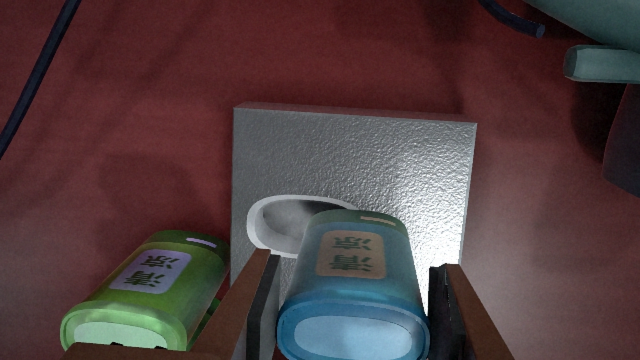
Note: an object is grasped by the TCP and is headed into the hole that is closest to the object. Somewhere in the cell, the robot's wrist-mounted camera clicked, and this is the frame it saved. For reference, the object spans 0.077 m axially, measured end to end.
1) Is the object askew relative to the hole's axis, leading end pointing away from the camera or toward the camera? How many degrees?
1 degree toward

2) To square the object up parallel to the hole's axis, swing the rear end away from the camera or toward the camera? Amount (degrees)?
1 degree toward

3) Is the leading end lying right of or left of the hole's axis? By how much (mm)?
19.5 mm right

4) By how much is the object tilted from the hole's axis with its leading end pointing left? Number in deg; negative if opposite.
0

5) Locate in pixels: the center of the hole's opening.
x=306, y=227

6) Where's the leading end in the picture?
x=356, y=236

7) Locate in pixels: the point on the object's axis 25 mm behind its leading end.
x=355, y=261

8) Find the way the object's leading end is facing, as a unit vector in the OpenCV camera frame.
[0.07, -0.25, 0.97]

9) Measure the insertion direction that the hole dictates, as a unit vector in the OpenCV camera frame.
[0.07, -0.23, 0.97]

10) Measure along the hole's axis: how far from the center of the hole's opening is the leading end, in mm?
1.7 mm

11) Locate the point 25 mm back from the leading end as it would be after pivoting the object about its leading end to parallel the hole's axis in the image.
x=355, y=259

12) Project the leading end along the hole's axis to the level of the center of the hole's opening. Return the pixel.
x=356, y=234

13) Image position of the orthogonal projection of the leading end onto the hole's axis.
x=305, y=229
